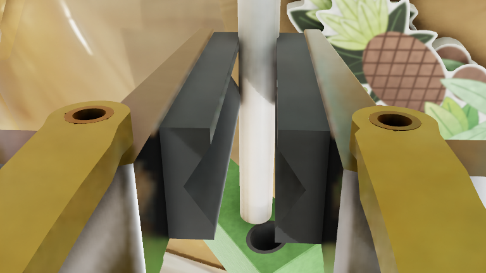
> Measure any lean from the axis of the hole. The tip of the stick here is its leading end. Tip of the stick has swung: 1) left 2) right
1

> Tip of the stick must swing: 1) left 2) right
2

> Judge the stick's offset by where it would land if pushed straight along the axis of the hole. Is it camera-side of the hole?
No.

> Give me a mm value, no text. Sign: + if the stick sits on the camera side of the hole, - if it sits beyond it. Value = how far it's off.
-10

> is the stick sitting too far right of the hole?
no
